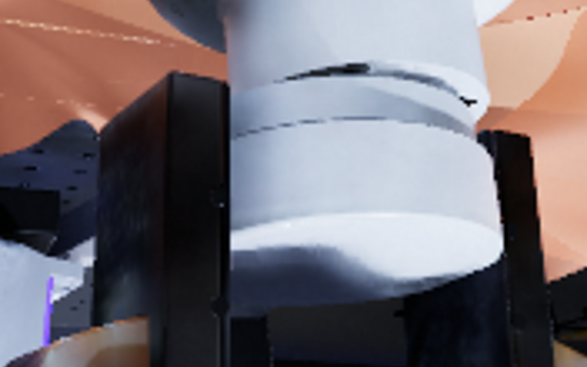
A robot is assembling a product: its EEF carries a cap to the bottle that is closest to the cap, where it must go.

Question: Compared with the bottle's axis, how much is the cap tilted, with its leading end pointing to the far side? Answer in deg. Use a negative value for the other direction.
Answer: 1
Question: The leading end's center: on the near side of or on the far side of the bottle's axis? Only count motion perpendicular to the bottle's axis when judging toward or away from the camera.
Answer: Far side
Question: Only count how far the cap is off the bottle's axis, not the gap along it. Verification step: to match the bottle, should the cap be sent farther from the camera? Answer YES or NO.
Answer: NO
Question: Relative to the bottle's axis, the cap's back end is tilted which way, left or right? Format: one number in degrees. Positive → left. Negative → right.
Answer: 1
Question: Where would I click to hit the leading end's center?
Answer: (327,138)
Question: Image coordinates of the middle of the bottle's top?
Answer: (360,116)
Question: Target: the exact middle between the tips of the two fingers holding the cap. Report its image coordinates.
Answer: (325,121)
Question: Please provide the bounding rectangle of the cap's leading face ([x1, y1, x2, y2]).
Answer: [180, 75, 473, 186]
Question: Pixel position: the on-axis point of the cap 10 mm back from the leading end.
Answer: (333,214)
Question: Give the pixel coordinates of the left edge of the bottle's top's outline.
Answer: (230,130)
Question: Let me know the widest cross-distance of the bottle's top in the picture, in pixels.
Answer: 260
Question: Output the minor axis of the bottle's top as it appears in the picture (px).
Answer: 96
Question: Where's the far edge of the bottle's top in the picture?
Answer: (362,160)
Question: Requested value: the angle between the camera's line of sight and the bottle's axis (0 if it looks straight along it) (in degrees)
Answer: 68
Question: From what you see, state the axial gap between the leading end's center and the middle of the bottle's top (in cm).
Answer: 0.2
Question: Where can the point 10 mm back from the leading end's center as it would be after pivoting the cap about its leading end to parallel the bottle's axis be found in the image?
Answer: (334,215)
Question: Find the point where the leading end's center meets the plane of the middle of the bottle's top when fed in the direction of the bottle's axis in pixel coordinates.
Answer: (326,125)
